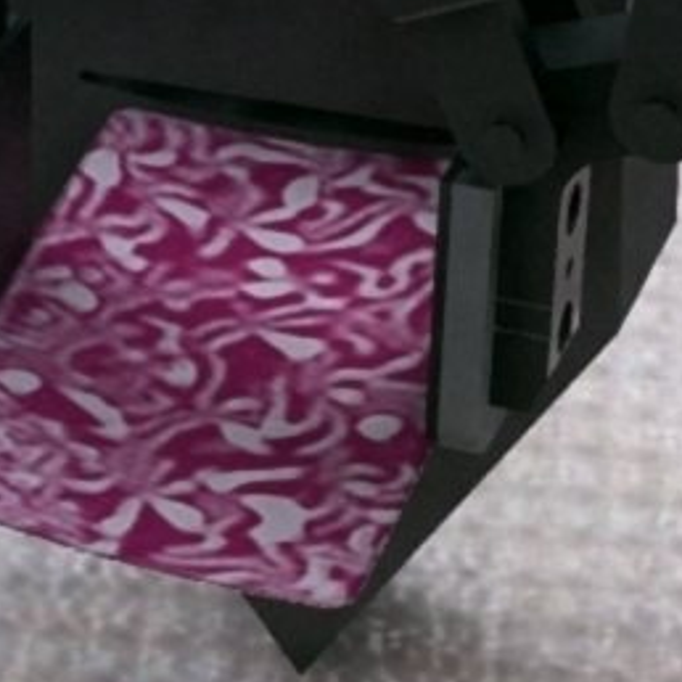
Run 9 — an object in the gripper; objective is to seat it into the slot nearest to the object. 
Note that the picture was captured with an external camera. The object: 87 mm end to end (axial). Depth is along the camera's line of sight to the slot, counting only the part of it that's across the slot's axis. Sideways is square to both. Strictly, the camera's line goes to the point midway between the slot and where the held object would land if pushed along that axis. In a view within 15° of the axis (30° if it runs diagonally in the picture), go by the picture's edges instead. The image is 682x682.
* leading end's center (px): (331, 140)
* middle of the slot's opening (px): (293, 116)
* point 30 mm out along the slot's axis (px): (219, 229)
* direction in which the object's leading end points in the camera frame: [0.26, -0.59, 0.76]
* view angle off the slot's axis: 34°
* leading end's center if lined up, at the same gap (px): (286, 127)
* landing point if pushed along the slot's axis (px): (338, 128)

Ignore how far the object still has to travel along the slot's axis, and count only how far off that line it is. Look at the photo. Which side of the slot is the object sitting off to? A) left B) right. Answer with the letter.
B

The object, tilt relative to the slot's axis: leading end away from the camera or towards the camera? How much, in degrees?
5° towards

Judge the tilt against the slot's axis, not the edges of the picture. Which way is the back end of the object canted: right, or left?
It's canted right.

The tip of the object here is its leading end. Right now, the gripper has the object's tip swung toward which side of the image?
Left
